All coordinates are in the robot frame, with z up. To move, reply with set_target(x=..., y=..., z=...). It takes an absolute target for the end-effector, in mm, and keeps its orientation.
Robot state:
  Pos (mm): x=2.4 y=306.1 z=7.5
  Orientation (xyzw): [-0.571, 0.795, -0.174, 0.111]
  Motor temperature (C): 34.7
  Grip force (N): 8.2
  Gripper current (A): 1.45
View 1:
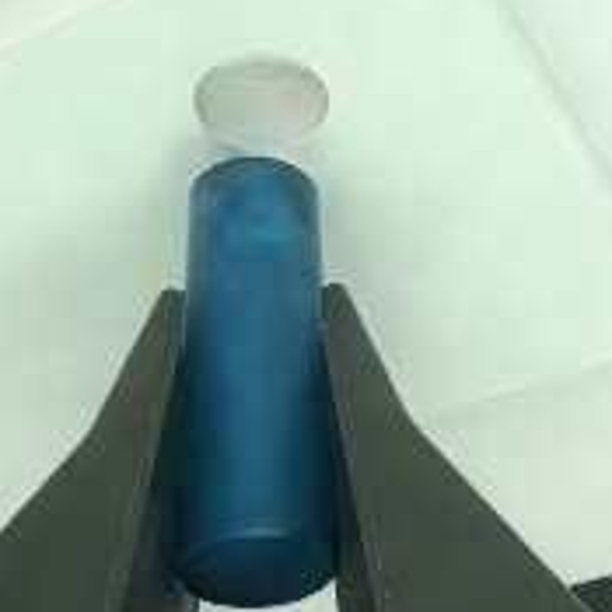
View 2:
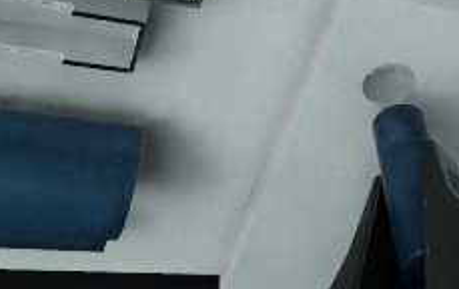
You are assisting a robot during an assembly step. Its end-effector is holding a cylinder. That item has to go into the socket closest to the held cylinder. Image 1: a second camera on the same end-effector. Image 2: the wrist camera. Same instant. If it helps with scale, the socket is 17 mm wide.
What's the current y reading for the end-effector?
306.1 mm
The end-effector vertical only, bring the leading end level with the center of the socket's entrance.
set_target(x=2.4, y=306.1, z=-7.6)
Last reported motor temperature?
34.7 C
